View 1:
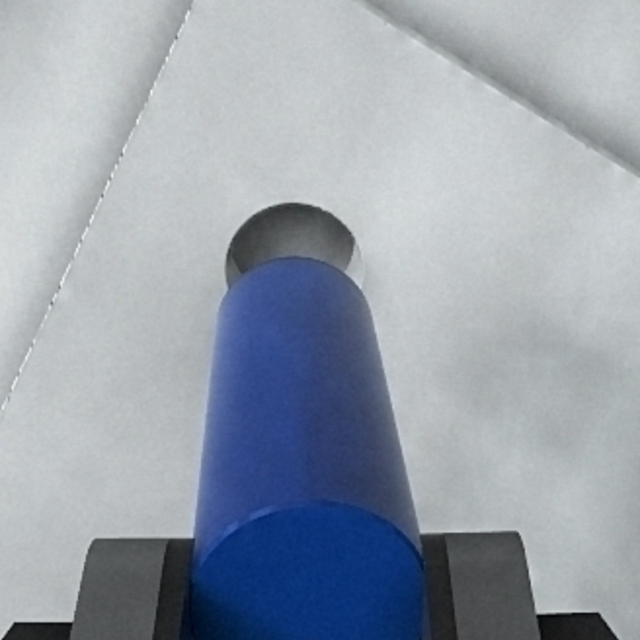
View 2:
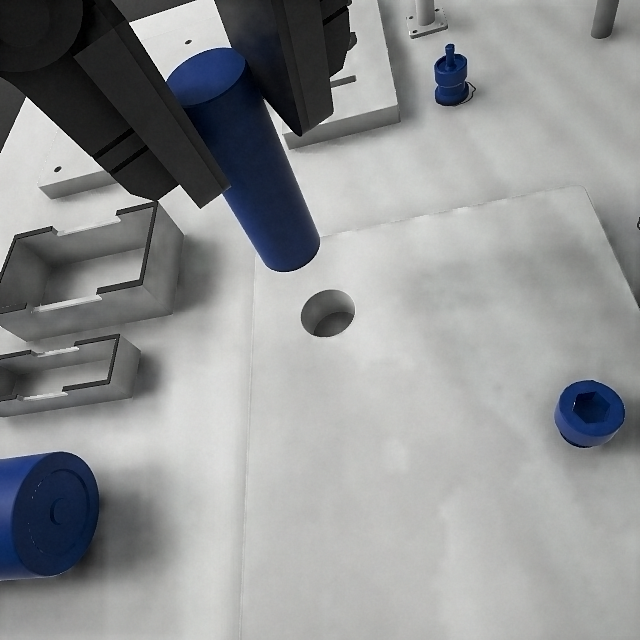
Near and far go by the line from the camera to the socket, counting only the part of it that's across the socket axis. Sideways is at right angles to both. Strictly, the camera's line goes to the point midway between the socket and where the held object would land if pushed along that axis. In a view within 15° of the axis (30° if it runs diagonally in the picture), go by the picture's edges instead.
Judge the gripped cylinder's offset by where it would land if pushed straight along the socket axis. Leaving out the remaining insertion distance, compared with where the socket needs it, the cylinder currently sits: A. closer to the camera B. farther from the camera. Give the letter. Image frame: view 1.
A
